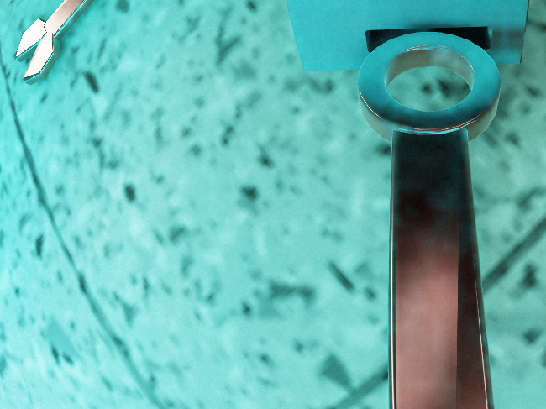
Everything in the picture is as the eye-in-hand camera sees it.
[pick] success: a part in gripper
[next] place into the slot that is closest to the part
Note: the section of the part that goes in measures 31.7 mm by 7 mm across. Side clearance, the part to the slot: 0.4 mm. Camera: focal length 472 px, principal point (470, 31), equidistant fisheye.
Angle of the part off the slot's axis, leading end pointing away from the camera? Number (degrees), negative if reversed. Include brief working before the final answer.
Leading end at (428, 41)
50 mm back along its center line: (432, 222)
If it were straight, that would be at (436, 223)
The difference has a component of 1.0 px toward the camera
At about 2.5 px/mm, that's 1.0 / 2.5 = 0.4 mm
Its rear end leans asin(0.4 / 50) = 0° that way
Answer: 0
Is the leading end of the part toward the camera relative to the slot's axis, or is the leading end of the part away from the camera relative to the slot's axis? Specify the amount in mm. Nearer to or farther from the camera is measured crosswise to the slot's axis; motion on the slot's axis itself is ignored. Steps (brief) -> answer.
Leading end at (428, 41), slot at (429, 39)
Gap along the axis ≈ 2.9 mm
Pushed straight in, it lands at (428, 33)
Its miss has a component of 6.0 px toward the camera
Scale that way ≈ 2.98 px/mm
Offset = 6.0 / 2.98 = 2.0 mm
Answer: 2.0 mm toward
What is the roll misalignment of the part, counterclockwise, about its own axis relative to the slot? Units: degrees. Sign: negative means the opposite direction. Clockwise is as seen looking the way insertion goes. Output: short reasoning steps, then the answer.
Across its leading end, its midline runs from (401, 41) to (455, 41)
Matched to the slot, that would run from (401, 41) to (455, 40)
So it's rolled about 2° clockwise
Answer: -2
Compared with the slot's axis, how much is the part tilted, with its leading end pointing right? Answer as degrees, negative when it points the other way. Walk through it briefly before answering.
Leading end at (428, 41)
50 mm back along its center line: (432, 222)
If it were straight, that would be at (436, 223)
The difference has a component of 4.1 px left
At about 5.61 px/mm, that's 4.1 / 5.61 = 0.7 mm
Its rear end leans asin(0.7 / 50) = 1° that way, so its leading end points right
Answer: 1
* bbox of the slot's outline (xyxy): [364, 26, 492, 53]
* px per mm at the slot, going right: 3.9
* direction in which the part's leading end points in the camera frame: [-0.08, -0.63, 0.77]
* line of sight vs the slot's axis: 41°
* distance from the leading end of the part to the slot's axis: 2.0 mm
